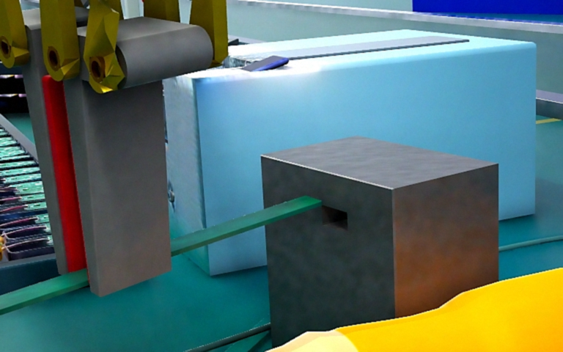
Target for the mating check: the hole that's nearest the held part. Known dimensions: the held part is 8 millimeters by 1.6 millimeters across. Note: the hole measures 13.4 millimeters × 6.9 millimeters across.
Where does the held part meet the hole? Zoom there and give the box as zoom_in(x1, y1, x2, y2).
zoom_in(230, 160, 350, 280)
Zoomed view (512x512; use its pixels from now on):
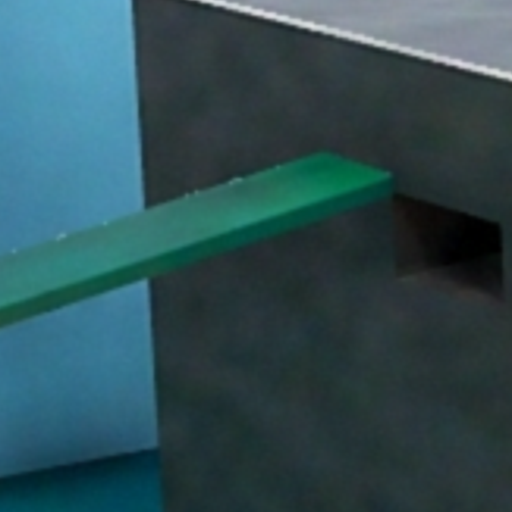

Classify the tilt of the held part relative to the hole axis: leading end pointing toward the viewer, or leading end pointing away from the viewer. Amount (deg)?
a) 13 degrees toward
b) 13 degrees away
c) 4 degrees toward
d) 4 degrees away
d

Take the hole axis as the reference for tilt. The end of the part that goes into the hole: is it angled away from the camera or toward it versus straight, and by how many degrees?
Away from the camera, 4°

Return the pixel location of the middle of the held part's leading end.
[360, 172]

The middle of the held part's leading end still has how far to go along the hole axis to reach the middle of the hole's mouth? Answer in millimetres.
1.9 mm

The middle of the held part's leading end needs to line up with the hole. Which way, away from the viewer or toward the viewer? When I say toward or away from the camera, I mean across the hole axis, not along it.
Toward

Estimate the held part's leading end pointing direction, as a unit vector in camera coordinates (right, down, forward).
[0.76, -0.23, 0.61]

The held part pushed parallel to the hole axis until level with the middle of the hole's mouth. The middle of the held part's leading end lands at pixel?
[379, 167]

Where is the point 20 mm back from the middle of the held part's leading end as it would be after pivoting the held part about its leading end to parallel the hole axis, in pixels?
[142, 223]

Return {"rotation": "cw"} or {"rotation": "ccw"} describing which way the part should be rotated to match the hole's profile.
{"rotation": "ccw"}

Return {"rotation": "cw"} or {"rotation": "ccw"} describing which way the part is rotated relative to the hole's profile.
{"rotation": "cw"}

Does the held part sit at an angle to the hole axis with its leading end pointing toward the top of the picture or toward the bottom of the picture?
Up

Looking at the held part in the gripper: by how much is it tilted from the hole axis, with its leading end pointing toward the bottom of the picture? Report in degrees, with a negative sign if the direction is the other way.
-4

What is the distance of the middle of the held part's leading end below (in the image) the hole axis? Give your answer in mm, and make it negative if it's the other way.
-7.4

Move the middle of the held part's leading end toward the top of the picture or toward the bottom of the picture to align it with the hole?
Down

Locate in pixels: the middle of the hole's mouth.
[447, 251]

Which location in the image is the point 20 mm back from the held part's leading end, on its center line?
[158, 239]

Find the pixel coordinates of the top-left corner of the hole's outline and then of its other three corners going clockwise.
[391, 190], [501, 223], [504, 313], [395, 277]

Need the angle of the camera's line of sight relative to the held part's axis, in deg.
51
